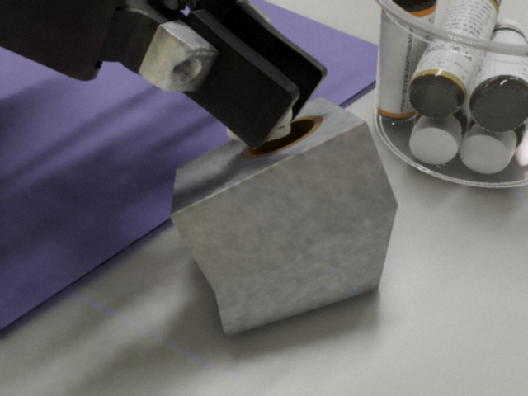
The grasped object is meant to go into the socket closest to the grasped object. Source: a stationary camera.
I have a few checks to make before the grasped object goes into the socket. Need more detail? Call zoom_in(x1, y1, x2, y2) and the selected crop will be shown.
zoom_in(140, 50, 310, 220)
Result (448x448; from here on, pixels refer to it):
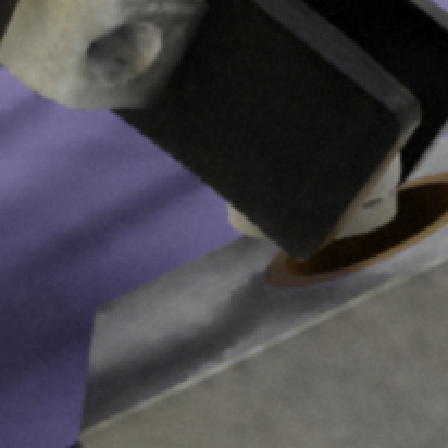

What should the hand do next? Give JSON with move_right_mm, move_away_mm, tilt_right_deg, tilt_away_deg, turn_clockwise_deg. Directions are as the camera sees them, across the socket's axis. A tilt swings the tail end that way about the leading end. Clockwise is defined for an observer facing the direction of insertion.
{"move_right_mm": 6.0, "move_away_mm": 3.2, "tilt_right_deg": -21, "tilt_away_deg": 4, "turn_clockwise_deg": 0}
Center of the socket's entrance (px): [371, 227]
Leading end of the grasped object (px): [312, 215]
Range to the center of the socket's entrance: 16.1 cm
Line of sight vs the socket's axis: 74 degrees
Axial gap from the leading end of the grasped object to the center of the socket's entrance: 5 mm
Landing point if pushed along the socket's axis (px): [331, 254]
